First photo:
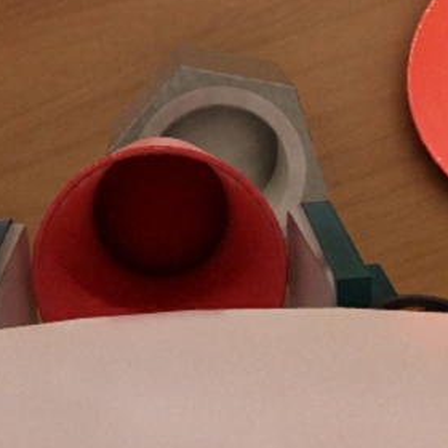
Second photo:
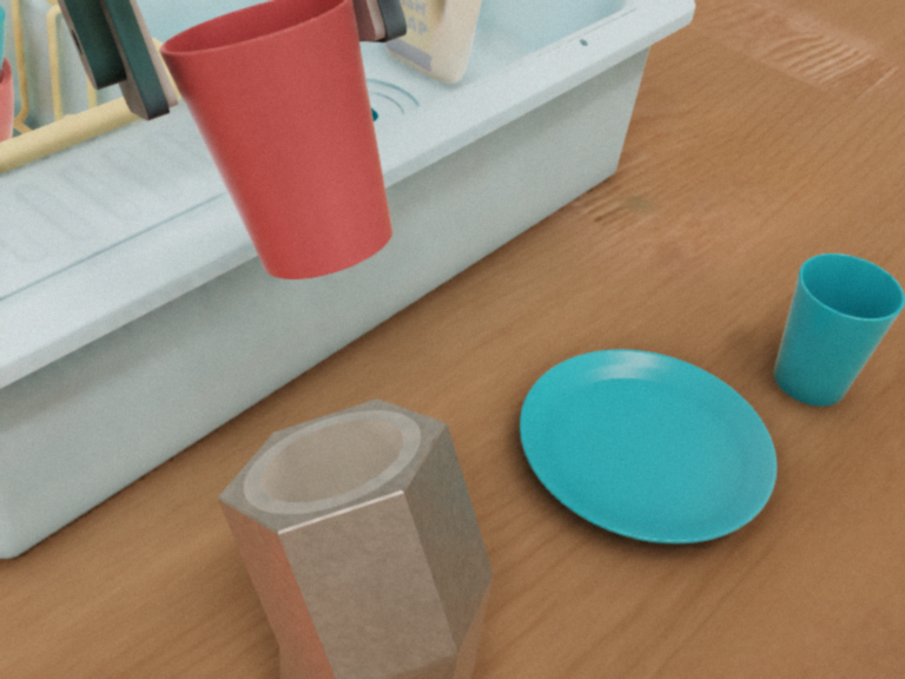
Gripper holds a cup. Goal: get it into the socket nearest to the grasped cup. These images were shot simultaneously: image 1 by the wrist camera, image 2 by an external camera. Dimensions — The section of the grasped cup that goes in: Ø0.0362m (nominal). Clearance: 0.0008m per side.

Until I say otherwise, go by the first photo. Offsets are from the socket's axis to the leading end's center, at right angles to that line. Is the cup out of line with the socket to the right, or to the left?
left
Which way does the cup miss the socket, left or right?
left
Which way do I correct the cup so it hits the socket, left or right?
right
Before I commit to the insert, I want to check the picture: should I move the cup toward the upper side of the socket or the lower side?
Move it toward the lower side in the picture.
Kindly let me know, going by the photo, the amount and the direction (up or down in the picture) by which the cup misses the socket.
Up, 5.7 mm
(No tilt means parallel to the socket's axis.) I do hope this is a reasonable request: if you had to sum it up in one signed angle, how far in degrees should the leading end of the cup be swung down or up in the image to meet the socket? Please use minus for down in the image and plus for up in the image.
+5°
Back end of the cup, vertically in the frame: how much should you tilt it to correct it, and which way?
5°, down
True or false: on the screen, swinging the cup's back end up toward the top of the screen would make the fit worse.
True
